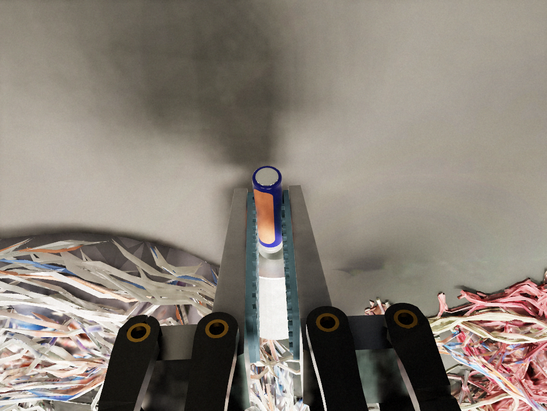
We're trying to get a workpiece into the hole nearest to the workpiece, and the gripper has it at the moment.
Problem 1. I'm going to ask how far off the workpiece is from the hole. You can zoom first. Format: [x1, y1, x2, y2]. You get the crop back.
[190, 160, 320, 290]
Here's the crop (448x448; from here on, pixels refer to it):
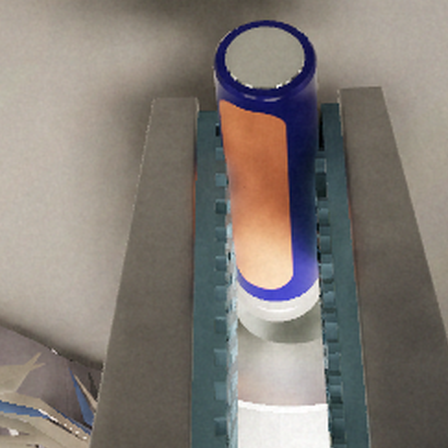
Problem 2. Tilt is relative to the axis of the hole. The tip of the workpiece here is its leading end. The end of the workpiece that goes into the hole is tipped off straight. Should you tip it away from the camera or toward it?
toward
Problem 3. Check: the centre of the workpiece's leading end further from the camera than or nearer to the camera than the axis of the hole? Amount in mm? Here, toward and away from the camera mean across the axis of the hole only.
0.6 mm nearer
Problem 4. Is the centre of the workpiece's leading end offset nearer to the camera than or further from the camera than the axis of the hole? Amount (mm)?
0.6 mm nearer
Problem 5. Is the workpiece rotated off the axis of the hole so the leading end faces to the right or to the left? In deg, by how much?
1 deg right
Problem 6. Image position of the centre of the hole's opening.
[292, 304]
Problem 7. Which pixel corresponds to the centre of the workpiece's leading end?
[278, 291]
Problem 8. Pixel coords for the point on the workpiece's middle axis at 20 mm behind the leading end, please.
[273, 196]
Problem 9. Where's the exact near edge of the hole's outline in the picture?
[293, 344]
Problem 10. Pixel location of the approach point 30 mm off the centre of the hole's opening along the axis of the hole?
[287, 104]
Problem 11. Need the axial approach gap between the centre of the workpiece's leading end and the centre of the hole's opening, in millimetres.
2.9
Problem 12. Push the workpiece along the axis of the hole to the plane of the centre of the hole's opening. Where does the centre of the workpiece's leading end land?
[279, 308]
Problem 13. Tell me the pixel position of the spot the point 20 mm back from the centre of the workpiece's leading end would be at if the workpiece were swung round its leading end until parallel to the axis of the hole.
[274, 159]
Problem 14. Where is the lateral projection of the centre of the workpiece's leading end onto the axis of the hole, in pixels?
[291, 287]
